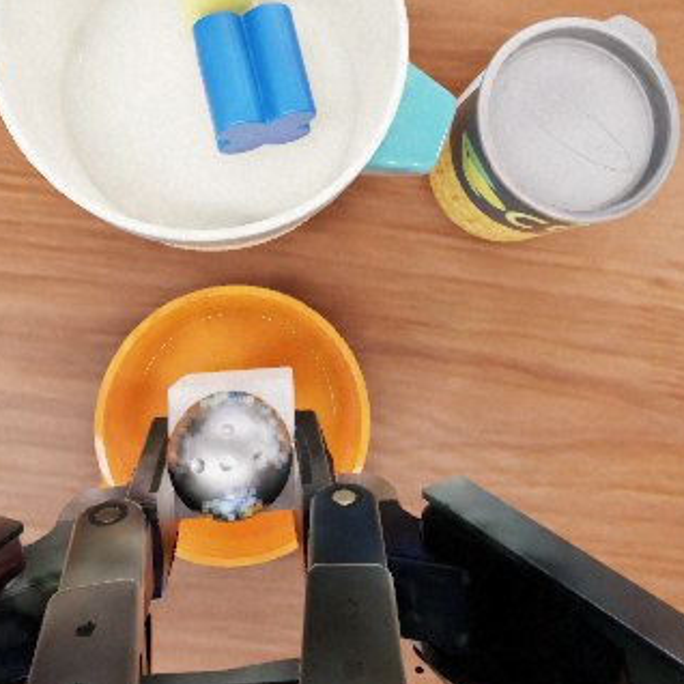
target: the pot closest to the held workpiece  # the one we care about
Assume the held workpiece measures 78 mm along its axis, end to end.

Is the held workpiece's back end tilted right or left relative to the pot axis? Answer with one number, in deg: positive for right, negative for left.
-1
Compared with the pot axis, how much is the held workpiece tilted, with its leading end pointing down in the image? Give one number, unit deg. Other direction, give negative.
5
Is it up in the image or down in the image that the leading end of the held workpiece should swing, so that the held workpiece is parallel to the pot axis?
up
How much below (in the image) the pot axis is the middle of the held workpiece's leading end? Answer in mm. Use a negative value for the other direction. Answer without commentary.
0
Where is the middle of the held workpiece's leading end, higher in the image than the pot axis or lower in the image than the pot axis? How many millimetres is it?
0 mm
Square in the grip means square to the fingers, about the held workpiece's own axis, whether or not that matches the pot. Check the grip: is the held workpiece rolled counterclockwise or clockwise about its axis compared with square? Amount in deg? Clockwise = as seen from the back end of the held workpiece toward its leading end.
counterclockwise, 1°
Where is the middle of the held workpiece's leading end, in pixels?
(241, 426)
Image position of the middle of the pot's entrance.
(235, 422)
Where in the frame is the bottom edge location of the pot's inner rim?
(233, 557)
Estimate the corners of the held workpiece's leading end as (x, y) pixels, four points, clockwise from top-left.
(184, 374), (291, 366), (299, 478), (188, 489)
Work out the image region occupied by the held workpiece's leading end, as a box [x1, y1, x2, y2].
[184, 366, 299, 489]
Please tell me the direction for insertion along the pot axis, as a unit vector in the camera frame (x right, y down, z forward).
[-0.08, 0.11, 0.99]
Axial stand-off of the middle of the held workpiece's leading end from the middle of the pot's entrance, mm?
Unclear when looking along the axis: roughly 0 to 19 mm. A look from the side would settle it.
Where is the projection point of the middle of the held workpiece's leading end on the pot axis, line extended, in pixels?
(234, 425)
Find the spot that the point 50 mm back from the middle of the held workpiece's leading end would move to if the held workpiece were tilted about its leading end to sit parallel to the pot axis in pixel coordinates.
(238, 465)
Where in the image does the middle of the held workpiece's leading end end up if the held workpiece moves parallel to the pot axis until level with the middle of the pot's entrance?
(241, 423)
